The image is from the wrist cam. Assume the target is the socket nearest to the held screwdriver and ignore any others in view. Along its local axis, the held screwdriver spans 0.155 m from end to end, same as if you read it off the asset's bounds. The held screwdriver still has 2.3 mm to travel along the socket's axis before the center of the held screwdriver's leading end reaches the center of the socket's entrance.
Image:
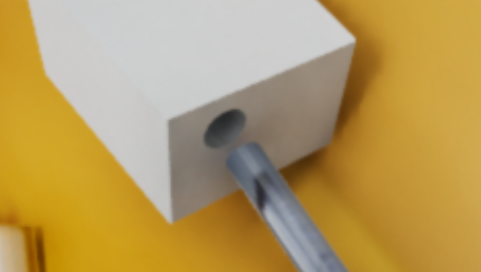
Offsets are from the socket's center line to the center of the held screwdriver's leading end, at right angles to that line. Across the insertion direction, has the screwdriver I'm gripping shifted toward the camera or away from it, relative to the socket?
It has shifted away from the camera.

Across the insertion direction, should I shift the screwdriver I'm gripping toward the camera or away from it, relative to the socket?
I should shift it toward the camera.

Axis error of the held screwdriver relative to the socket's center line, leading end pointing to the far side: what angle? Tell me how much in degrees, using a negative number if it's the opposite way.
-2.4

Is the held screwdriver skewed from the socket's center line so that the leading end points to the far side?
No

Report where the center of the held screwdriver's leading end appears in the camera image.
(243, 155)

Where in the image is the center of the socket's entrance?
(225, 129)

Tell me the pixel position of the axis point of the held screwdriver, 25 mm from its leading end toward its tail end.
(320, 265)

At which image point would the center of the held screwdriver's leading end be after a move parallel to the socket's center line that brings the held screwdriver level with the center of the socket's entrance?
(235, 147)
